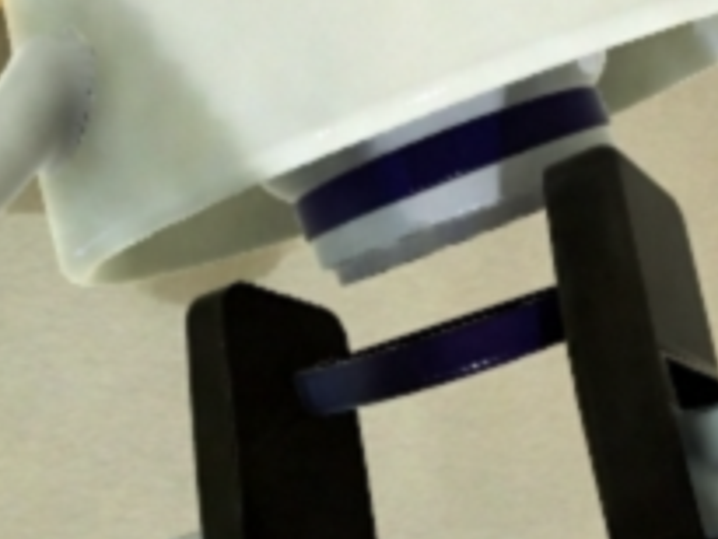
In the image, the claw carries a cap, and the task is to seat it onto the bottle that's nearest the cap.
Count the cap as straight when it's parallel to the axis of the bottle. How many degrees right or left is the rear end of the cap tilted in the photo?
3° left.

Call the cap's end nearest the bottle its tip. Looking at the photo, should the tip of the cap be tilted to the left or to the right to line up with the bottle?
To the left.

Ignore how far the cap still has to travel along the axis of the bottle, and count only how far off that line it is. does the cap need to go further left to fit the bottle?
no

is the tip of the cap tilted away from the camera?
yes
